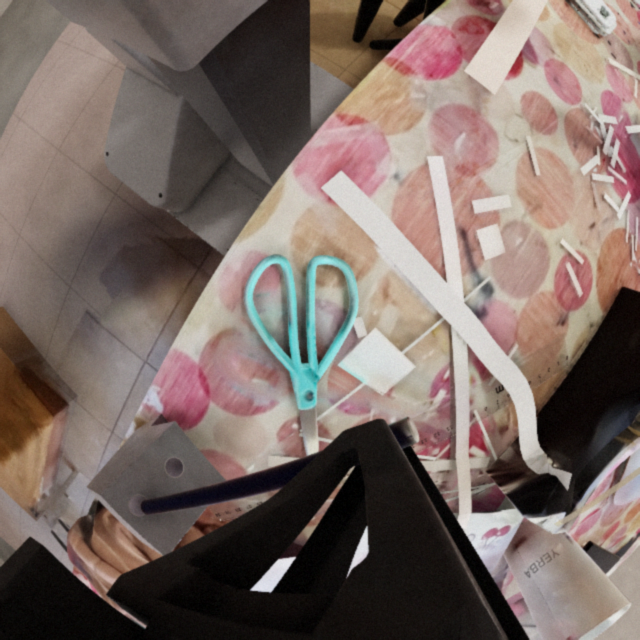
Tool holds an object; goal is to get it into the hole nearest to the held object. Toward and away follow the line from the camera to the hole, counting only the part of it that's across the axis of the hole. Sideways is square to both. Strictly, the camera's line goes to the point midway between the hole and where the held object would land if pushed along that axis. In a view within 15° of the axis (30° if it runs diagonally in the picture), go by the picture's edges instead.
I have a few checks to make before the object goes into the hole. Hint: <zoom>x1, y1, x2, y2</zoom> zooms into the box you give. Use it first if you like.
<zoom>80, 470, 180, 570</zoom>
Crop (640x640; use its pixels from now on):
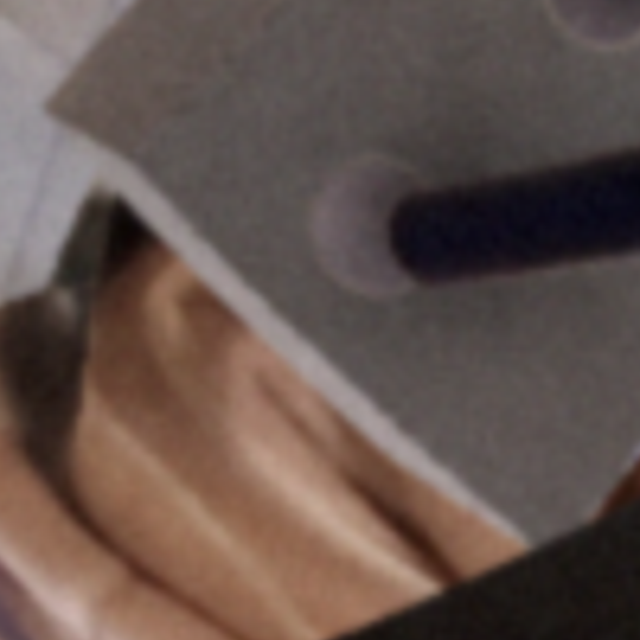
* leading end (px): [429, 239]
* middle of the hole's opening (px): [377, 226]
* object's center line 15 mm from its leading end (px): [529, 222]
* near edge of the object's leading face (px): [385, 219]
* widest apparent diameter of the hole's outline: 134 px
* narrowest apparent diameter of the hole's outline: 122 px
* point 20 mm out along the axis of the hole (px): [462, 262]
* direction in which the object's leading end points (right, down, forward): [-0.84, 0.46, 0.30]
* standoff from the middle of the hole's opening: 4.5 mm
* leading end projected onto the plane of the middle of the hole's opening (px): [411, 232]
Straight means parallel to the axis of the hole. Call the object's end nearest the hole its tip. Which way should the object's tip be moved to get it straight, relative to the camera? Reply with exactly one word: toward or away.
away
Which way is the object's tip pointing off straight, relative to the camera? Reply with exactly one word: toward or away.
toward
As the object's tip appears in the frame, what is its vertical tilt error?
Tip tilted down
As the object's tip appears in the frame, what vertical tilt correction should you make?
Tip tilted up
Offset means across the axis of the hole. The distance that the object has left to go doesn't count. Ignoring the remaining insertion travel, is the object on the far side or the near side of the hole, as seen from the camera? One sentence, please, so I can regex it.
It is on the far side.
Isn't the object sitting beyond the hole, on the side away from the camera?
Yes
